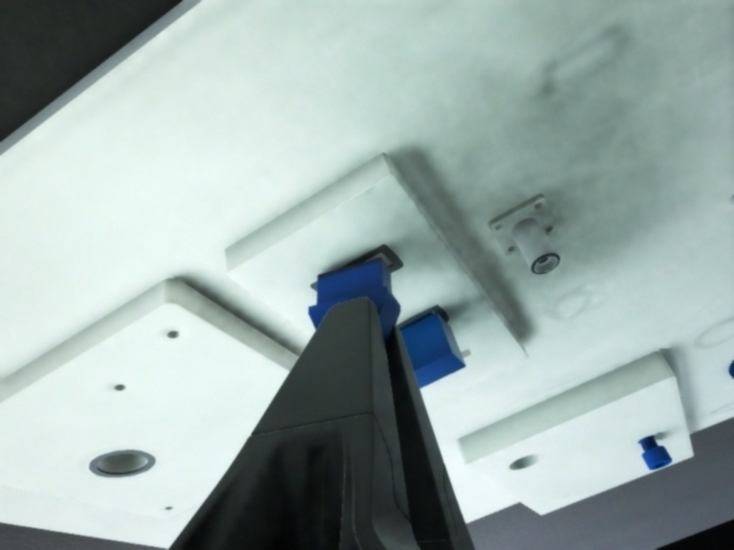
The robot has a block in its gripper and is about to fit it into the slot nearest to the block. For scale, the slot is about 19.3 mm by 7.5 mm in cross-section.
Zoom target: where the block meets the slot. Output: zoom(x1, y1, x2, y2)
zoom(260, 170, 430, 340)
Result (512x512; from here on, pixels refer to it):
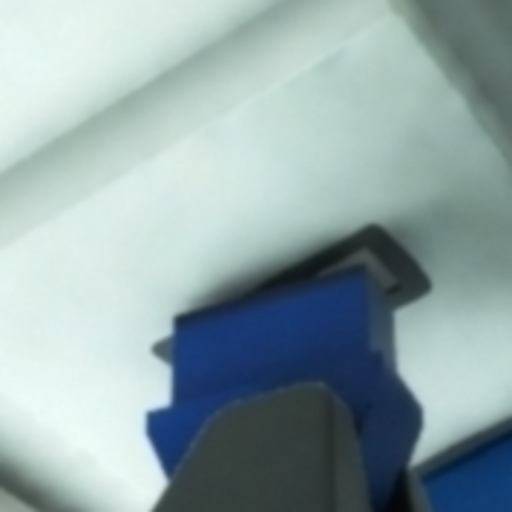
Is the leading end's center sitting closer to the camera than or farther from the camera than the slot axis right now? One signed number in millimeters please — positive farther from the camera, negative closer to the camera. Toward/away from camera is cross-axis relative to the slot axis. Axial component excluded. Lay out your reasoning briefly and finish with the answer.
Leading end at (282, 309), slot at (295, 317)
Gap along the axis ≈ 3.2 mm
Pushed straight in, it lands at (275, 282)
Its miss has a component of 39.1 px closer to the camera
Scale that way ≈ 7.17 px/mm
Offset = 39.1 / 7.17 = 5.5 mm
Answer: -5.5
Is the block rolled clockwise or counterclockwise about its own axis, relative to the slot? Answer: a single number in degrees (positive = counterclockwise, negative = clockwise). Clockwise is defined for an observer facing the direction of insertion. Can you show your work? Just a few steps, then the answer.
Across its leading end, its midline runs from (189, 335) to (379, 283)
Matched to the slot, that would run from (194, 340) to (375, 277)
So it's rolled about 6° clockwise
Answer: -6
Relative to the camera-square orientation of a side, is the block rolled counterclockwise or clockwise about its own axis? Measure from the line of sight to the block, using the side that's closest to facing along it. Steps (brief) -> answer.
Across its leading end, its midline runs from (189, 335) to (379, 283)
Square to the camera, that would run from (178, 311) to (386, 308)
So it's rolled about 24° counterclockwise
Answer: counterclockwise
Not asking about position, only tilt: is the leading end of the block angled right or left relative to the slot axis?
right
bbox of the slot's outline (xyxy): [185, 245, 404, 384]
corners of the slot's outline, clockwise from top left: (185, 347), (366, 245), (404, 287), (228, 384)
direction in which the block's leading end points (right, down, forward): [-0.03, -0.81, 0.58]
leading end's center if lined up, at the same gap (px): (302, 344)
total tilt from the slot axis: 12 degrees
